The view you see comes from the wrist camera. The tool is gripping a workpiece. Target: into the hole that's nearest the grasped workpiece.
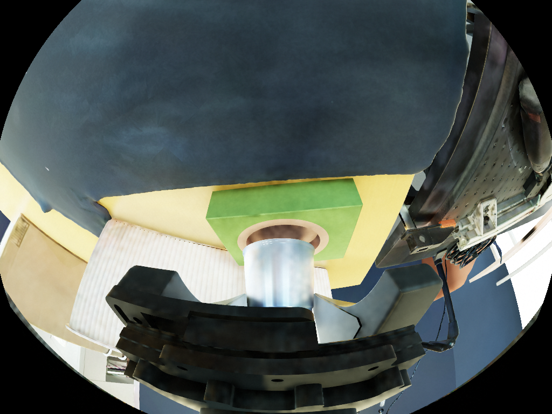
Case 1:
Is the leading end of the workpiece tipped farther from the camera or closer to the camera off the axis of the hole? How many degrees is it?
Closer, 5°
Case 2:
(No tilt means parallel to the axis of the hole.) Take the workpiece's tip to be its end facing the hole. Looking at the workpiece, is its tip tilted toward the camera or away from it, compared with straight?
toward
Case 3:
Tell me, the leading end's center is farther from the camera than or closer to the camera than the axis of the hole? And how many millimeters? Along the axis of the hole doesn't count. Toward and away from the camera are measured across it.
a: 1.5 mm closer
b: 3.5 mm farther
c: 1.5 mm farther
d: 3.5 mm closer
d
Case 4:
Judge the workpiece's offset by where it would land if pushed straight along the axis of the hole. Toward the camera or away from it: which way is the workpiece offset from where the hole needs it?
Toward
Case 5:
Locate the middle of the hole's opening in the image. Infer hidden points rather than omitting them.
(283, 244)
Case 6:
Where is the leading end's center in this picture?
(278, 252)
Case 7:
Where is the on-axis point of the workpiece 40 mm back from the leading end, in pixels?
(280, 295)
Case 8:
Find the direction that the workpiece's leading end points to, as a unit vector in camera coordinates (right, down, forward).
[-0.03, -0.82, 0.57]
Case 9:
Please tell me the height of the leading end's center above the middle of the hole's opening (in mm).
10.2 mm
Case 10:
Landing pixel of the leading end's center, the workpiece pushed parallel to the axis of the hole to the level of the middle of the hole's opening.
(278, 243)
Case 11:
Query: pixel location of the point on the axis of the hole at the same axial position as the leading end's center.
(283, 254)
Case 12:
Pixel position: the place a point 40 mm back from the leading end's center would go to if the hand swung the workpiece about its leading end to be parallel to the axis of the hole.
(279, 294)
